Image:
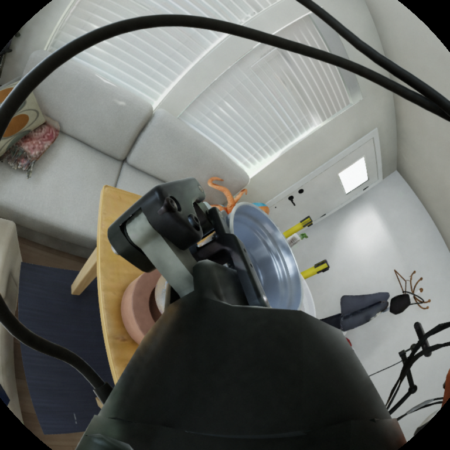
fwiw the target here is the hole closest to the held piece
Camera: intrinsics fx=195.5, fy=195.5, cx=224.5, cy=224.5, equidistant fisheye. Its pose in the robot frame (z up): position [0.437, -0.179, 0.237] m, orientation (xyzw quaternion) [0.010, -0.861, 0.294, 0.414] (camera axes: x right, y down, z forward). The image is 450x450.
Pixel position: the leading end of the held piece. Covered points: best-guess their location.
[179, 298]
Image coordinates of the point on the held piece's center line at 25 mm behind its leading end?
[193, 292]
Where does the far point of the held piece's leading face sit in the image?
[199, 290]
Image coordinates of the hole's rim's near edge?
[151, 316]
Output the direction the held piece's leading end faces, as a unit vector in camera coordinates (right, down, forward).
[-0.72, 0.48, 0.51]
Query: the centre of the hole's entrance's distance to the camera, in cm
25.7 cm
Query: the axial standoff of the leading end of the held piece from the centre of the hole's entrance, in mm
31
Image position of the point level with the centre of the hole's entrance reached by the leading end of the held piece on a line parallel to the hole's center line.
[166, 304]
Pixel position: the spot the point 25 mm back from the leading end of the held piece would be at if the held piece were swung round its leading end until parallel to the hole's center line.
[193, 292]
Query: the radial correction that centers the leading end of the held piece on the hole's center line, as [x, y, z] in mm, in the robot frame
[-11.5, 4.2, 0.0]
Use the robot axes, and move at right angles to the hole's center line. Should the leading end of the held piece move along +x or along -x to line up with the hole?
-x
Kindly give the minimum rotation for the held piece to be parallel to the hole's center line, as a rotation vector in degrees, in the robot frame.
[1, -1, 0]
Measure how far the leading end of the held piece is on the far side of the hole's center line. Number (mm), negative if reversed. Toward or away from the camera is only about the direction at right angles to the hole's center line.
-10
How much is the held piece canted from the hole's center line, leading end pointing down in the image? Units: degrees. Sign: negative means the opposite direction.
-1
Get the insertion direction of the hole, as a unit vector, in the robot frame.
[0.00, 0.00, -1.00]
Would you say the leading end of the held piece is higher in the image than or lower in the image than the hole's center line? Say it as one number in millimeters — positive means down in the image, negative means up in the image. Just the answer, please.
-8
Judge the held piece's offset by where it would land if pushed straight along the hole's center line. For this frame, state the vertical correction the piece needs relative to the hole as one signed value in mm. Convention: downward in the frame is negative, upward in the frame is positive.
-8 mm
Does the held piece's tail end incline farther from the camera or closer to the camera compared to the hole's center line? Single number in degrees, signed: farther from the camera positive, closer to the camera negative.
-1
